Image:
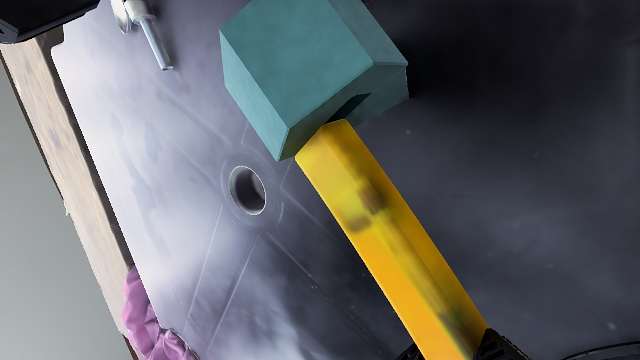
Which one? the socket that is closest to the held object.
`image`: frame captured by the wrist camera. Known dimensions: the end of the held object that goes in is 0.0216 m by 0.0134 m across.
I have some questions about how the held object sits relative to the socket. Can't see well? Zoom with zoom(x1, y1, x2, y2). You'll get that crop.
zoom(190, 20, 530, 360)
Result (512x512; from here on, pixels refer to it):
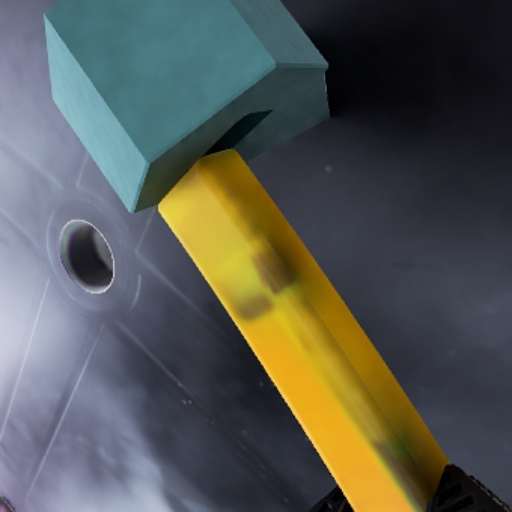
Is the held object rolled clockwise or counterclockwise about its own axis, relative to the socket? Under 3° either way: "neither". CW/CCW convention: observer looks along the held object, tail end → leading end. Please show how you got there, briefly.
Across its leading end, its midline runs from [168, 197] to [216, 150]
Matched to the socket, that would run from [166, 197] to [219, 149]
So it's rolled about 5° counterclockwise
Answer: counterclockwise
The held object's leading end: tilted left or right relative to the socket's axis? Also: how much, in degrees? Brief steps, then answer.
Leading end at [190, 175]
50 mm back along its center line: [309, 358]
If it were straight, that would be at [316, 354]
The difference has a component of 8.1 px left
At about 4.45 px/mm, that's 8.1 / 4.45 = 1.8 mm
Its tail end leans asin(1.8 / 50) = 2° that way, so its leading end points right
Answer: right, 2°
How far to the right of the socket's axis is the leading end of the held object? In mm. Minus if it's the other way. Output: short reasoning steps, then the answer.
Leading end at [190, 175], socket at [226, 143]
Gap along the axis ≈ 1.7 mm
Pushed straight in, it lands at [186, 169]
Its miss has a component of 47.0 px left
Scale that way ≈ 4.25 px/mm
Offset = 47.0 / 4.25 = 11.1 mm
Answer: -11.1
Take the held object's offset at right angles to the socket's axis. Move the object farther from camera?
Yes
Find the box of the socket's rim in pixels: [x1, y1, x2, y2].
[180, 109, 274, 177]
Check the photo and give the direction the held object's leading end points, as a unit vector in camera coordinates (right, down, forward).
[-0.54, -0.84, 0.09]
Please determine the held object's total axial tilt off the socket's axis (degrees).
2°
